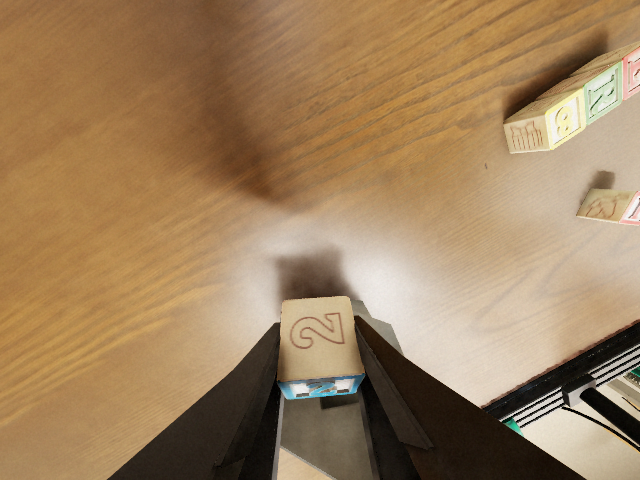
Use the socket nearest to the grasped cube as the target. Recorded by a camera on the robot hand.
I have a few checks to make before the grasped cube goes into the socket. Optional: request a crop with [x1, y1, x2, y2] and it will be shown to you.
[230, 290, 420, 480]
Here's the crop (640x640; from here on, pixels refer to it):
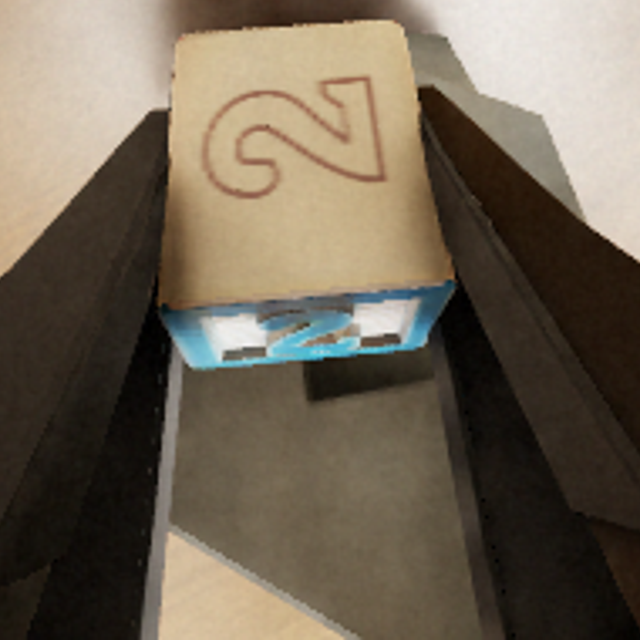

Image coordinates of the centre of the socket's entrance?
(379, 276)

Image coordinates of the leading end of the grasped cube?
(300, 229)

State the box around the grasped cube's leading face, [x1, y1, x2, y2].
[191, 118, 422, 370]

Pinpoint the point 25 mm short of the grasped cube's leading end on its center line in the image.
(298, 158)

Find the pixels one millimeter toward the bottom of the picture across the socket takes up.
6.4

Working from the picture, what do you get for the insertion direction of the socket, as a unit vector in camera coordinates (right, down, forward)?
[-0.01, 0.74, 0.67]

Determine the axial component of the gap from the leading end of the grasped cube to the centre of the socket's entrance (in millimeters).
34 mm

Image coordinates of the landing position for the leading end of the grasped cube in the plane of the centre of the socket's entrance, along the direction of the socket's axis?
(298, 295)

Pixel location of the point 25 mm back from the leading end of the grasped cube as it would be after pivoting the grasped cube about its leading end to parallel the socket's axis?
(301, 156)

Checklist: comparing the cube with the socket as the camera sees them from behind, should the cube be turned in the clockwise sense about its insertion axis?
No

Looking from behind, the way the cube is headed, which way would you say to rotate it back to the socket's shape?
Counterclockwise.

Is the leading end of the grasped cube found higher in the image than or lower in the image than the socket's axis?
lower
